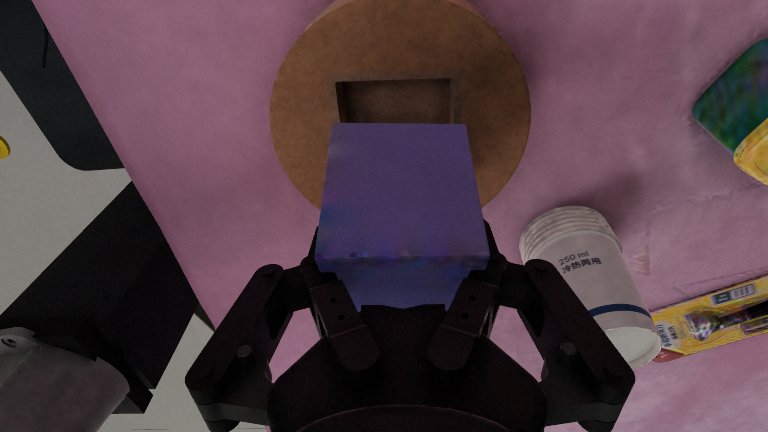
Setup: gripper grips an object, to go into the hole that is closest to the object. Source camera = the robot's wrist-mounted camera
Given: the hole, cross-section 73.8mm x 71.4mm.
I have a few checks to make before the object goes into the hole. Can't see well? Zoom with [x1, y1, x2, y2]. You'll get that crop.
[180, 0, 570, 390]
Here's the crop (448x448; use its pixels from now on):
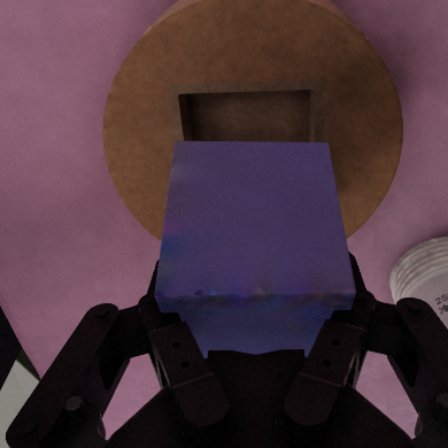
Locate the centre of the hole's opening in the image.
(250, 158)
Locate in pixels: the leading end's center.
(251, 197)
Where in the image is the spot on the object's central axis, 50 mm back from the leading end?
(253, 283)
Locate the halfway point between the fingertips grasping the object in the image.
(254, 261)
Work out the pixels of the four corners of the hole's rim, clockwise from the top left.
(177, 93), (321, 89), (312, 213), (192, 216)
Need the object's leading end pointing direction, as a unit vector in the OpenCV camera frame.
[0.01, -0.80, 0.60]
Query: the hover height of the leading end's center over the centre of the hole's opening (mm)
34 mm
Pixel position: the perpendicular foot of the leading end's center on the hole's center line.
(250, 190)
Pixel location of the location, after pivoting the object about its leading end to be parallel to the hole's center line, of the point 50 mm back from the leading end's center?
(251, 262)
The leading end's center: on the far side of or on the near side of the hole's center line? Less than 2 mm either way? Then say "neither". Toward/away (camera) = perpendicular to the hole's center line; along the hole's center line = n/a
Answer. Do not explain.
Far side
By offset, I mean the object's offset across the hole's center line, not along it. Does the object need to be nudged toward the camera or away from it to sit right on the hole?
Toward it
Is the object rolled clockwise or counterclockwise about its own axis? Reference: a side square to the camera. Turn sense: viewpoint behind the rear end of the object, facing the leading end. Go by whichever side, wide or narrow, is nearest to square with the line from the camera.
Clockwise
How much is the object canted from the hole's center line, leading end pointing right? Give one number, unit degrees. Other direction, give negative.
-1
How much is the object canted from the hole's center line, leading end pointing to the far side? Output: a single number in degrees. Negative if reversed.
-15
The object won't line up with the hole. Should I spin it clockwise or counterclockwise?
Spin it 3° counterclockwise.
